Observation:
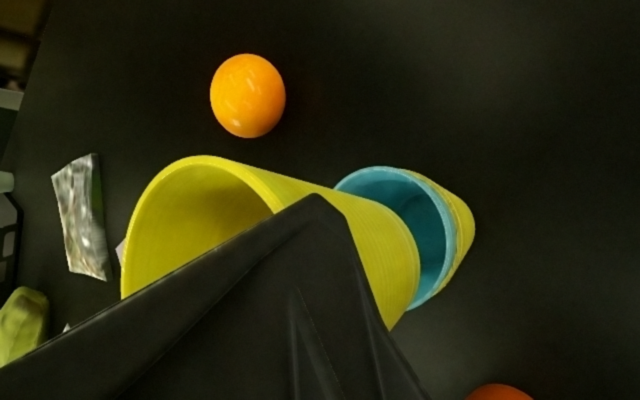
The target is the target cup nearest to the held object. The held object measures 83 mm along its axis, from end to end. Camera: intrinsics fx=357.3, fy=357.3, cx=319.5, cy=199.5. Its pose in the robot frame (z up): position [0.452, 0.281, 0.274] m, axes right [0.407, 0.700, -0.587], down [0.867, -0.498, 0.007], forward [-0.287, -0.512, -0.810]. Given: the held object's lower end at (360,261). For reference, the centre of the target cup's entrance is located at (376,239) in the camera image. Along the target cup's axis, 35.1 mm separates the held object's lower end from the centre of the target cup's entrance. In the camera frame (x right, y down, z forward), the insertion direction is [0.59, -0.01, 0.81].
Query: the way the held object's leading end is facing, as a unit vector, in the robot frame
[-0.01, 0.00, -1.00]
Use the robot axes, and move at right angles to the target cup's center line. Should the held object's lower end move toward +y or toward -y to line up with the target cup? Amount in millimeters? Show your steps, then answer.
Move toward the bottom of the picture ≈ -8.1 mm, along [0.97, -0.22, 0.00]
Move further from the camera ≈ 8.2 mm, along [-0.22, -0.97, 0.00]
y: -8.1 × -0.22 + 8.2 × -0.97 = -6.2 mm
Final answer: -y, 6.2 mm
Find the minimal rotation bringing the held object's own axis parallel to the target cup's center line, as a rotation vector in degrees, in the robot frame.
[0, 0, 0]
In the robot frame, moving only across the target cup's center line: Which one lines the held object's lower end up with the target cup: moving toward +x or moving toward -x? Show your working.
Move toward the bottom of the picture ≈ -8.1 mm, along [0.97, -0.22, 0.00]
Move further from the camera ≈ 8.2 mm, along [-0.22, -0.97, 0.00]
x: -8.1 × 0.97 + 8.2 × -0.22 = -9.7 mm
Final answer: -x
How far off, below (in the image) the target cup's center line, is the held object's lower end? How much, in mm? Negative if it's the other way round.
8.1
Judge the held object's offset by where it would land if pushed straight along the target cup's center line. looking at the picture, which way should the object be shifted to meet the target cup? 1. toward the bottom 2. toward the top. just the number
2
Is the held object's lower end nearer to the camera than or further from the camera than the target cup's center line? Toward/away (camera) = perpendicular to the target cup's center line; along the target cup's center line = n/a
Nearer
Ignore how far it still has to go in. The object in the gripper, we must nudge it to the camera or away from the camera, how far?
Away from the camera, 8.2 mm.
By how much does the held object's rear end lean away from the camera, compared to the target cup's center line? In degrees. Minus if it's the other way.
0
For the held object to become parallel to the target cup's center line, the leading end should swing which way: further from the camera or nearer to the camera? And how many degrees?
0 degrees
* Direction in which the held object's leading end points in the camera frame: [0.59, -0.01, 0.81]
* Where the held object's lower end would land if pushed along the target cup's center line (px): (394,251)
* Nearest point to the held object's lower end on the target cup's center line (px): (340,247)
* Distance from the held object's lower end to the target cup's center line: 11.5 mm
